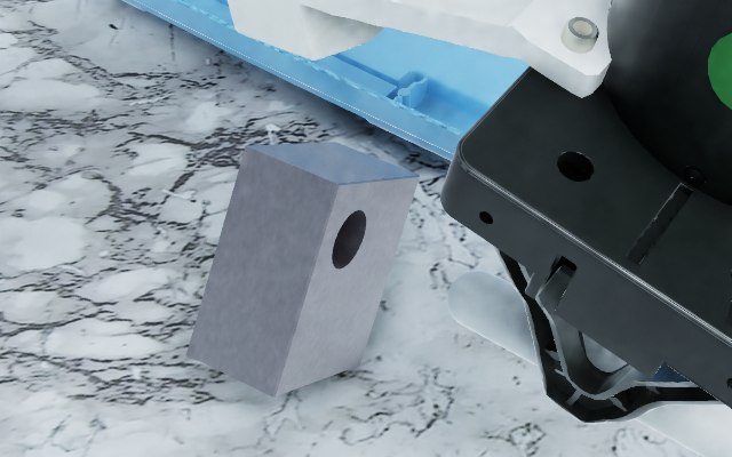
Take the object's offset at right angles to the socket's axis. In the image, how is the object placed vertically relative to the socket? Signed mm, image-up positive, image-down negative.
-1 mm
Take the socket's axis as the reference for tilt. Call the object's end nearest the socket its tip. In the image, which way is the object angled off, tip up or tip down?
Tip up
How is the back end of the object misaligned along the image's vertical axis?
Tilted down
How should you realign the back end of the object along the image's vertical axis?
Tilt it up
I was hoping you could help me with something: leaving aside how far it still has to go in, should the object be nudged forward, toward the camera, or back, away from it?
forward
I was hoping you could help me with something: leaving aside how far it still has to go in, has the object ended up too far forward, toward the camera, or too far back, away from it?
back
